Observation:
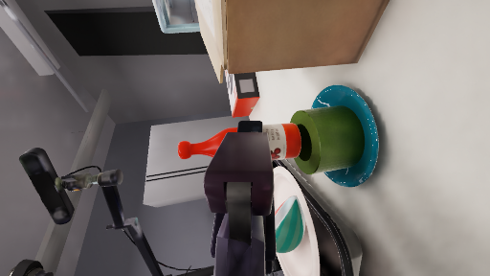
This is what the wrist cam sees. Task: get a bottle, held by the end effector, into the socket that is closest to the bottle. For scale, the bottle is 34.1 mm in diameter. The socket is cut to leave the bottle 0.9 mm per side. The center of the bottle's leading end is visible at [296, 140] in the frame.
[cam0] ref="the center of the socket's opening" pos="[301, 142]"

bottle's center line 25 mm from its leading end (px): [270, 142]
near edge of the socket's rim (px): [311, 141]
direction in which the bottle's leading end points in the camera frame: [0.99, -0.09, 0.07]
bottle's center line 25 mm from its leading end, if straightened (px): [271, 143]
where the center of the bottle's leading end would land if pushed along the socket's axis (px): [300, 139]
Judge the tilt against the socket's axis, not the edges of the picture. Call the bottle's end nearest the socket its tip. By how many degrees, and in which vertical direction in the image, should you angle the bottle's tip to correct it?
3.6° up
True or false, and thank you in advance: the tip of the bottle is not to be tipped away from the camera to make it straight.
False
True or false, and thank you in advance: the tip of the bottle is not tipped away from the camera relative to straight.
True
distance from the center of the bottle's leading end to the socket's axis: 3.6 mm
